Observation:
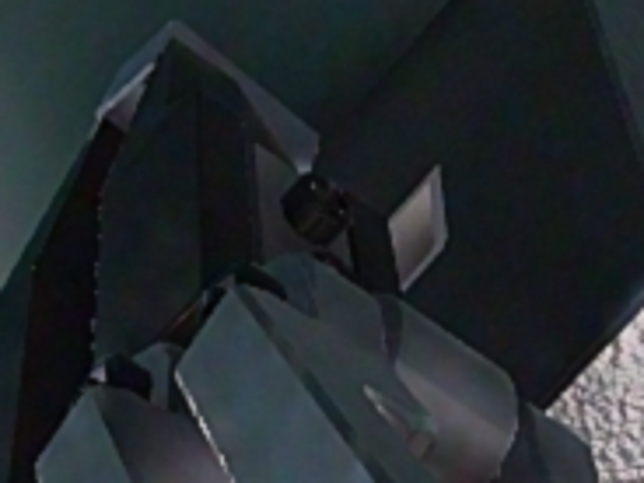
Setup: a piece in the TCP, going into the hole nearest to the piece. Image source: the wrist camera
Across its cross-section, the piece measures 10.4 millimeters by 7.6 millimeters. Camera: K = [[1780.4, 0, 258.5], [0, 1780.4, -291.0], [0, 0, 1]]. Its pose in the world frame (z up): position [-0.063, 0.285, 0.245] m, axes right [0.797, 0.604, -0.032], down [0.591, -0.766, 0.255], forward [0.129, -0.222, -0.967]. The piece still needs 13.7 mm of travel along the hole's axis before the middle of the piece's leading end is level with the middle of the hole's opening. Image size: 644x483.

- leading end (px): (283, 190)
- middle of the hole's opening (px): (386, 265)
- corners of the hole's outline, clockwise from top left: (429, 182), (436, 247), (341, 352), (340, 281)
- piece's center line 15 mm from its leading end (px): (168, 96)
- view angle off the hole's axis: 69°
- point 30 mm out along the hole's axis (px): (148, 98)
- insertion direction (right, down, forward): [0.80, 0.59, 0.13]
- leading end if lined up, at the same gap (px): (278, 190)

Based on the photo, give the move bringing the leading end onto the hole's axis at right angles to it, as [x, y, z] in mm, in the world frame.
[0.0, -1.0, -1.4]

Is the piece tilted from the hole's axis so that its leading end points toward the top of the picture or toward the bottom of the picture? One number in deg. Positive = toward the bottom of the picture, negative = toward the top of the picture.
4

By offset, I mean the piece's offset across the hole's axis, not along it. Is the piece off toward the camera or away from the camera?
toward the camera

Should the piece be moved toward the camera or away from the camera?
away from the camera

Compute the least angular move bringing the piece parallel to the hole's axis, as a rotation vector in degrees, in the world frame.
[0, 2, 3]

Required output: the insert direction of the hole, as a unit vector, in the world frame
[1.00, 0.00, 0.00]

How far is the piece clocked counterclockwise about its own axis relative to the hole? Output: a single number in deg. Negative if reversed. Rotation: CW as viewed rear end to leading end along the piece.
-18

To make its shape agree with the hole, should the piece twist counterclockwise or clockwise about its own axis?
counterclockwise

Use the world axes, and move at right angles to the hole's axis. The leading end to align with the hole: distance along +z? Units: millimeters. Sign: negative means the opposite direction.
-1
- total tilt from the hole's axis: 4°
